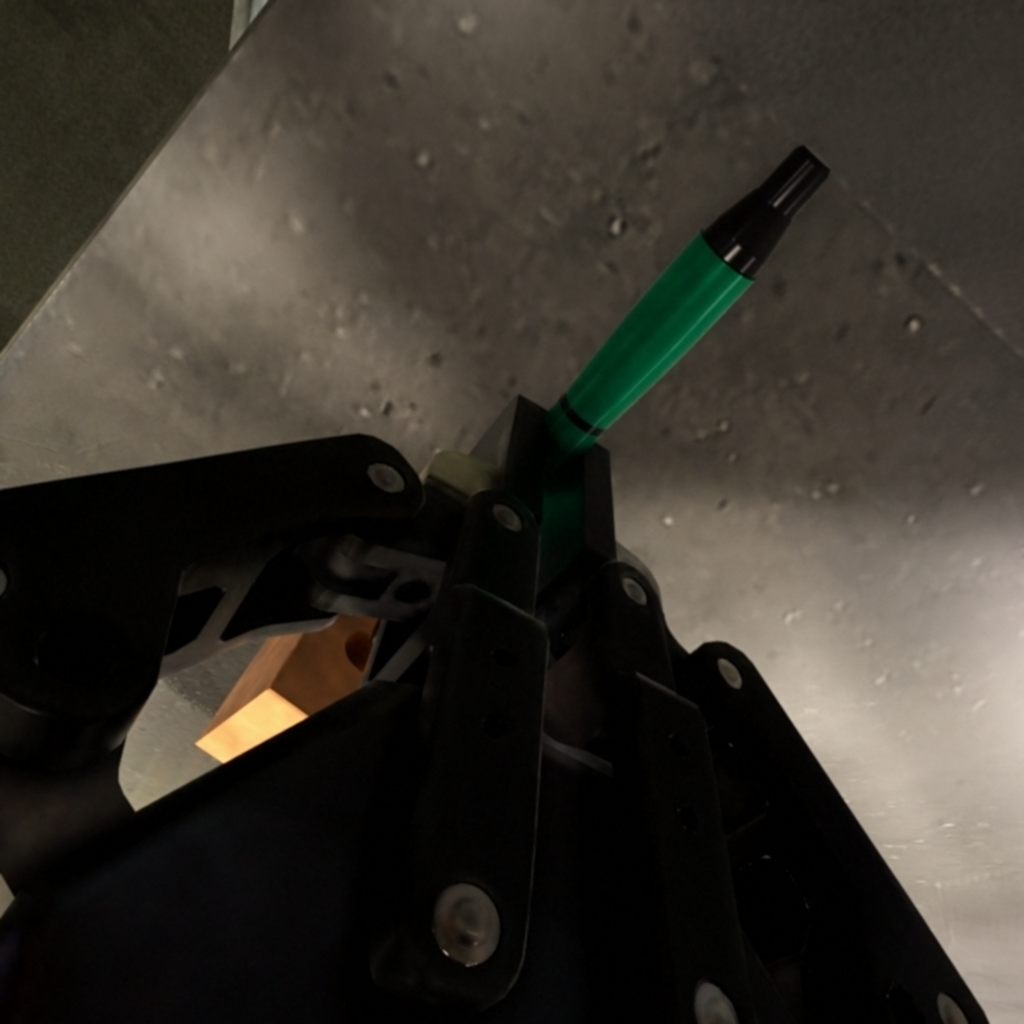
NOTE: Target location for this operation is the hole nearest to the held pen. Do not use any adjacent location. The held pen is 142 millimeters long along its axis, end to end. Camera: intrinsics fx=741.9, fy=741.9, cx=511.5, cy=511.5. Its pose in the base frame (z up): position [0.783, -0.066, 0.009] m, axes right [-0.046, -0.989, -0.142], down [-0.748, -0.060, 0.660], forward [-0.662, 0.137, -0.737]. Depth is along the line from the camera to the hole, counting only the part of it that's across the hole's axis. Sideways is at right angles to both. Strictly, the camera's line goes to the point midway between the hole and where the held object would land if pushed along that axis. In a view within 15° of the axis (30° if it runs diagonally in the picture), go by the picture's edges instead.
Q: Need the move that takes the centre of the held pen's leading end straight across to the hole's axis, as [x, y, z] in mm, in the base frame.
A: [0.7, 0.7, 2.7]
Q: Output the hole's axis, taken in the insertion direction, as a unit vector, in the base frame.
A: [-0.71, 0.70, 0.00]
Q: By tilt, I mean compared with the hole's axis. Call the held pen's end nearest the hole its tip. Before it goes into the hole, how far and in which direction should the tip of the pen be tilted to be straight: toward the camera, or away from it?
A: 2.3° toward the camera
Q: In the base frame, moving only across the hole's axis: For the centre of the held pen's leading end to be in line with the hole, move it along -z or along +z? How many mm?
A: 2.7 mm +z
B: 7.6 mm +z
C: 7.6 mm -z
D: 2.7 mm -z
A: A
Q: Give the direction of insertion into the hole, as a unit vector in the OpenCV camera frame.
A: [-0.66, 0.49, 0.57]
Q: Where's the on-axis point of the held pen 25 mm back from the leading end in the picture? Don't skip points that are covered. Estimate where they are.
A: (422, 589)
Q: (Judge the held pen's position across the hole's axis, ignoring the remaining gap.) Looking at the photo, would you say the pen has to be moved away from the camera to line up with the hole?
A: No
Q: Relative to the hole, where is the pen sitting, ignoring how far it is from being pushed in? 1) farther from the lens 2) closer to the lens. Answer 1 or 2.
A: 1
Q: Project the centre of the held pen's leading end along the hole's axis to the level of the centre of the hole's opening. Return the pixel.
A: (369, 645)
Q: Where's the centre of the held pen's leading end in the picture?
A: (375, 641)
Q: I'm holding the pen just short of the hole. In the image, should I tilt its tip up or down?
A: Up
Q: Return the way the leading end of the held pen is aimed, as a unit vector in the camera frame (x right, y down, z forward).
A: [-0.55, 0.59, 0.59]
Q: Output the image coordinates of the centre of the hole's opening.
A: (363, 651)
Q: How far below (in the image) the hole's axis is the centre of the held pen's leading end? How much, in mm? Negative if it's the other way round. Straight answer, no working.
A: -0.4
